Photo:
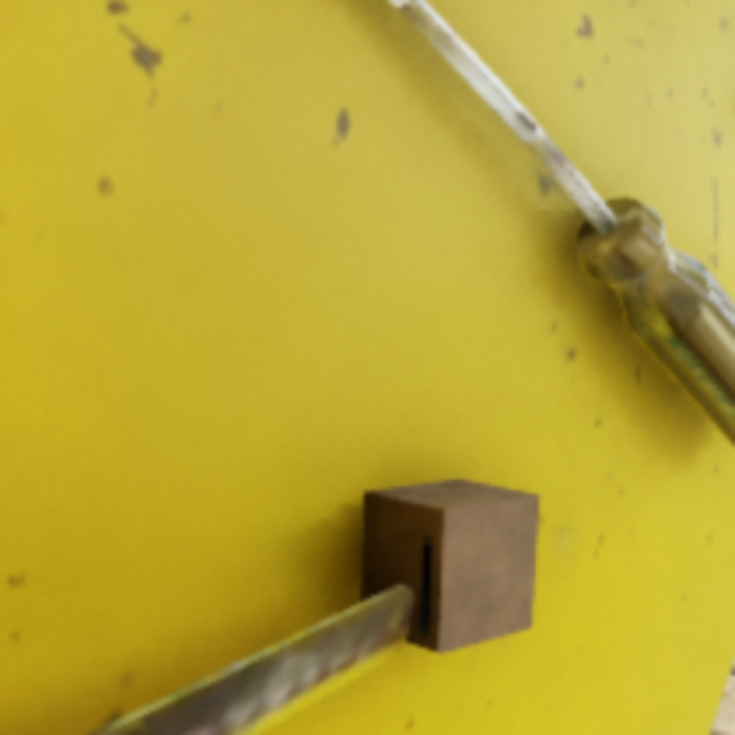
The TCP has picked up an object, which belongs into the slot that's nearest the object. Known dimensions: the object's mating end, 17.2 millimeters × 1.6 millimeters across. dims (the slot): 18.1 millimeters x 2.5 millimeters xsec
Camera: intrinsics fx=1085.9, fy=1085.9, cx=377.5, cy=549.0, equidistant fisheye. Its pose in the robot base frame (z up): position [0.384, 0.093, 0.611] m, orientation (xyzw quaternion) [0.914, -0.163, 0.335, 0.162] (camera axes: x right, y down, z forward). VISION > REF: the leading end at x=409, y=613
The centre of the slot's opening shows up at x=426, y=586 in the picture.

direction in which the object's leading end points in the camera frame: [0.55, -0.23, 0.80]
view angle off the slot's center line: 47 degrees
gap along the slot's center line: 2 mm
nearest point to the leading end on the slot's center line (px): x=419, y=587
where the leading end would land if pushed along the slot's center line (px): x=416, y=612
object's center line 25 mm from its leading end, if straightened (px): x=319, y=635

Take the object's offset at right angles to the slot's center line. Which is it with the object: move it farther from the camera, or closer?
Move it closer to the camera, 5 mm.

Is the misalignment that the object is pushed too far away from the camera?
Yes

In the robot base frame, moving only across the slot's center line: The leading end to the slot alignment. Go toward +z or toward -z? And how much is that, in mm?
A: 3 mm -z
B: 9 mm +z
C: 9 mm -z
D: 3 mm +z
D

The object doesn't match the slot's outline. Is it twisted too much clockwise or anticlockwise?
clockwise

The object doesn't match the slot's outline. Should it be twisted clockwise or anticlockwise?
anticlockwise

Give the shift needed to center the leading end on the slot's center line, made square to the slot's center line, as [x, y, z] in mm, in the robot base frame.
[1.9, 6.3, 2.9]

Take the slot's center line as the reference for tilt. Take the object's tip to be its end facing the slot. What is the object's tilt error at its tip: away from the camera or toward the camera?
The tip is off by 13° away from the camera.

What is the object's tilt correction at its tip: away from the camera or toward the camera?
The tip needs 13° toward the camera.

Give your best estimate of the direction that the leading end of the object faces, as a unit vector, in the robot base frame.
[0.94, -0.23, -0.26]

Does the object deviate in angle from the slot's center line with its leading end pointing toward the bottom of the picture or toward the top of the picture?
up

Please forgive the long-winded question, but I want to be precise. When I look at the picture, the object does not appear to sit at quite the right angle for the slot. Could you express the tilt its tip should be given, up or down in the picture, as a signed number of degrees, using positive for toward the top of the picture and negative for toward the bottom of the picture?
-8°
